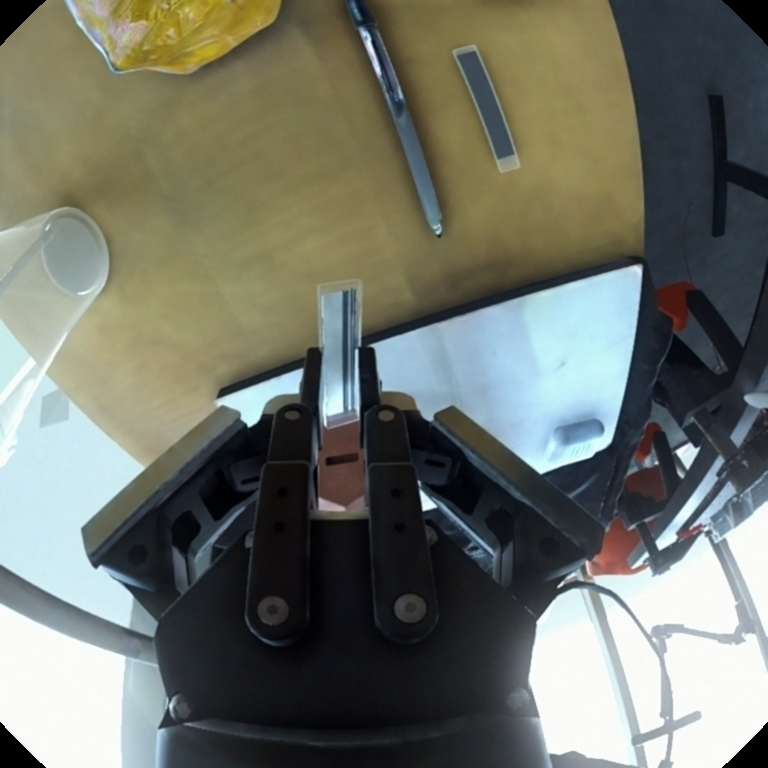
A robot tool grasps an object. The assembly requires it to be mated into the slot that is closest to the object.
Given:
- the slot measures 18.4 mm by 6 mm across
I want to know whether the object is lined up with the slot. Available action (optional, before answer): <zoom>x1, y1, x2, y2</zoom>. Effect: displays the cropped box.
<zoom>200, 280, 460, 540</zoom>
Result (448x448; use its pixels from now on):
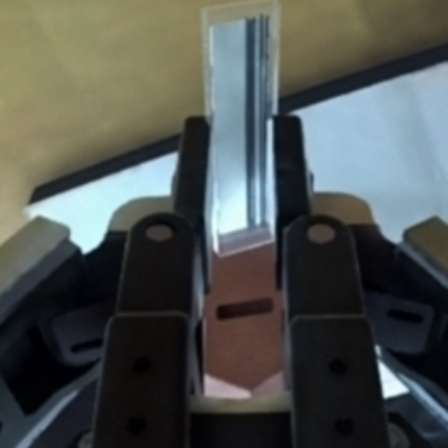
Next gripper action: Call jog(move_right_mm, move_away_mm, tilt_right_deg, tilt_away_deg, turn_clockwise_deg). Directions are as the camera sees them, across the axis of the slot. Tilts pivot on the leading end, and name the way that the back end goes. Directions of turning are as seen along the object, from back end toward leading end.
jog(-6.4, 6.0, -12, -1, 21)
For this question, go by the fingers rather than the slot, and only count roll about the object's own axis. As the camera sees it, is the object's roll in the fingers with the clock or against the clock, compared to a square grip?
against the clock
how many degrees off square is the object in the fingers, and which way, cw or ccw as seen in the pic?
23° ccw
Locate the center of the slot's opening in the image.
x=244, y=309
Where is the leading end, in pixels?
x=244, y=245
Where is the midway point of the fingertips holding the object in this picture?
x=242, y=151
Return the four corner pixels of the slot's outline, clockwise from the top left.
x=216, y=305, x=272, y=296, x=273, y=312, x=216, y=321
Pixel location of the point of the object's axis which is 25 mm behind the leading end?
x=242, y=169
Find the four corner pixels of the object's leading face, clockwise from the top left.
x=213, y=248, x=269, y=232, x=275, y=241, x=218, y=258
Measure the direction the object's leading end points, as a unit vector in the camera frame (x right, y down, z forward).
[-0.06, 0.80, 0.60]
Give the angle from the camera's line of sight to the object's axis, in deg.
47 degrees
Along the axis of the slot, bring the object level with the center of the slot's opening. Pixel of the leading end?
x=269, y=316
